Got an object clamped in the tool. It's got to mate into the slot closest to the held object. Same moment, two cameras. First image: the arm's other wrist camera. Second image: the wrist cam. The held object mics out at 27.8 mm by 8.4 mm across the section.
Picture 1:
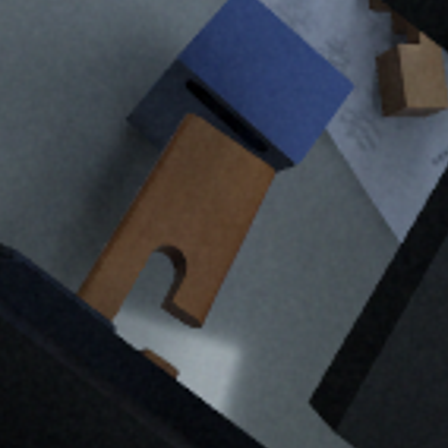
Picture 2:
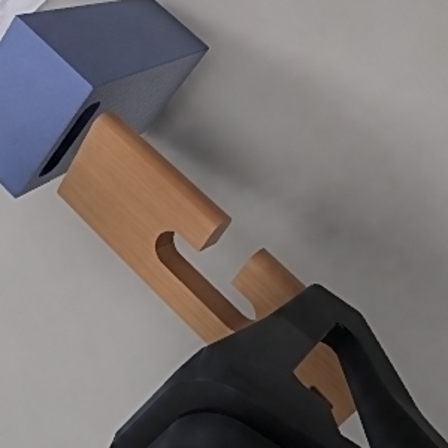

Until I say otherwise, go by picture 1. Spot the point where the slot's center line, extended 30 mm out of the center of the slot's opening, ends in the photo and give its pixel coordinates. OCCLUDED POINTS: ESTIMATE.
[154, 205]
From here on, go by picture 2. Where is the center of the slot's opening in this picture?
[68, 140]
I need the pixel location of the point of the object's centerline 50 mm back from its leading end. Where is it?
[224, 287]
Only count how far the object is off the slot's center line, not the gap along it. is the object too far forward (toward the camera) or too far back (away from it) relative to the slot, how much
too far forward, 8.2 mm
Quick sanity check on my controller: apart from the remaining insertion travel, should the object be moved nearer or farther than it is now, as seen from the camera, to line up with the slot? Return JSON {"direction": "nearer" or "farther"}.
{"direction": "farther"}
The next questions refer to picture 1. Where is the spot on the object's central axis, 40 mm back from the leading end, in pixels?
[150, 289]
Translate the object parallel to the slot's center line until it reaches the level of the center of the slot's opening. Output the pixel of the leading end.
[247, 123]
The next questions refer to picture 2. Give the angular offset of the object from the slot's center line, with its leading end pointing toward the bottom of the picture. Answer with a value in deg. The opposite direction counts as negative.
1
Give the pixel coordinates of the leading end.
[85, 154]
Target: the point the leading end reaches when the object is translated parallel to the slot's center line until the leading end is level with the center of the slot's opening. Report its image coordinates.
[64, 133]
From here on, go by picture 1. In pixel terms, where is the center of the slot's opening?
[225, 116]
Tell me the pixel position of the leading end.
[229, 146]
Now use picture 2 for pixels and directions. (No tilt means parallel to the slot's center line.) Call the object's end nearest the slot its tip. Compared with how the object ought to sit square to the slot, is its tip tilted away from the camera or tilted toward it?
Away from the camera
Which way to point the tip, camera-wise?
Toward the camera.
